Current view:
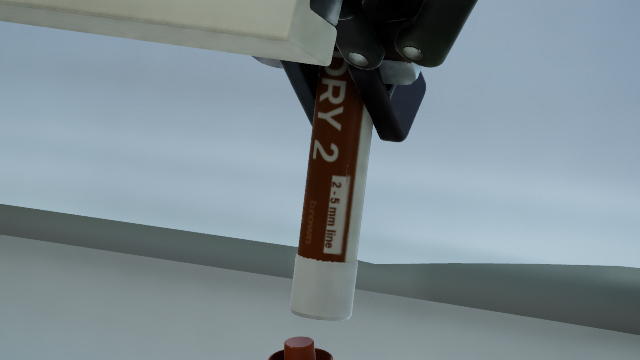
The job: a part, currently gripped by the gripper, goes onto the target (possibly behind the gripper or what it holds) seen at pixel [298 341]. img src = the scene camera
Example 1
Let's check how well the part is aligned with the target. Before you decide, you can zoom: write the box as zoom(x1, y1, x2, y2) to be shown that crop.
zoom(250, 180, 430, 360)
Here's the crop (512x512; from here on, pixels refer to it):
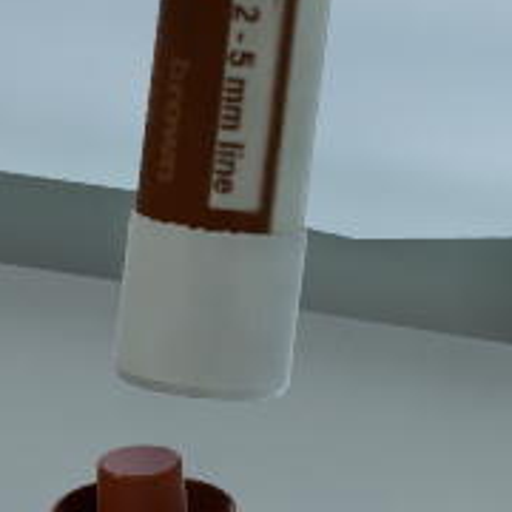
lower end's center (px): (199, 383)
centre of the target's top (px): (139, 460)
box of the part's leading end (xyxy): [112, 364, 287, 402]
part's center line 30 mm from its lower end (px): (233, 87)
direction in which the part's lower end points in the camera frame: [-0.11, 0.99, 0.12]
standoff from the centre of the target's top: 4.7 mm
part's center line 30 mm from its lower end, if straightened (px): (184, 100)
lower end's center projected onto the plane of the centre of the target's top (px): (202, 426)

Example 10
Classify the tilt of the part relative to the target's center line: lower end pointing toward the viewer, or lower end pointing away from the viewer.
toward

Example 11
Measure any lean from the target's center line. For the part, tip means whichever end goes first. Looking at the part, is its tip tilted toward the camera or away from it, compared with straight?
toward

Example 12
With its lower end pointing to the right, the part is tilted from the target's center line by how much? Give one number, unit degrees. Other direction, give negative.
-9

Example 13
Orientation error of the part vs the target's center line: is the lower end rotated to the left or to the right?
left

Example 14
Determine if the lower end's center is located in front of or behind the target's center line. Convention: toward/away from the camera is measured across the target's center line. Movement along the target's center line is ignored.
behind

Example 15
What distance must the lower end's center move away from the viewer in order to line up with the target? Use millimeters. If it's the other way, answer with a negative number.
-7.7
